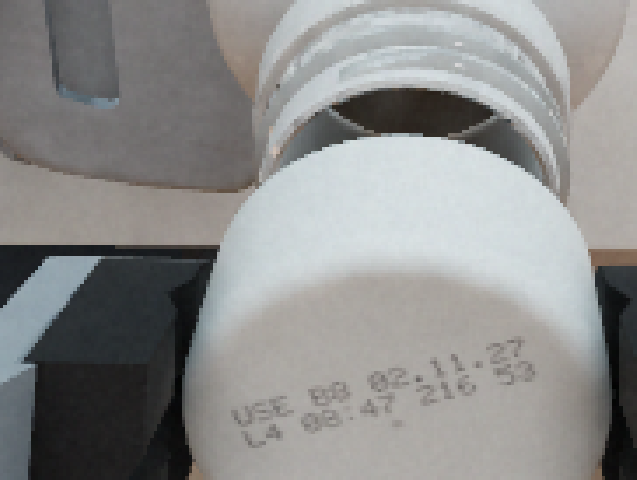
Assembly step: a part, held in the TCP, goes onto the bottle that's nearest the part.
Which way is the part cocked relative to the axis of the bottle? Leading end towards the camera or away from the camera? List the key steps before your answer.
If it were straight, the part would be seen about 51° from end-on
It's seen about 49° from end-on
Its back end leans 51 - 49 = 2° towards the camera, so its leading end points away from the camera
Answer: away

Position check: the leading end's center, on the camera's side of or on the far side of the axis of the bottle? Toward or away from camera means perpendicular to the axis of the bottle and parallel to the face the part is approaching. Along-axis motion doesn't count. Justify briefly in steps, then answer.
Leading end at (404, 291), bottle at (409, 205)
Gap along the axis ≈ 6.4 mm
Pushed straight on, it lands at (407, 235)
Its miss has a component of 30.0 px away from the camera
Scale that way ≈ 7.21 px/mm
Offset = 30.0 / 7.21 = 4.2 mm
Answer: far side
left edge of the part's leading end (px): (215, 284)
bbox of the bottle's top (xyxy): [256, 76, 562, 320]
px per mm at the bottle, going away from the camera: 7.3
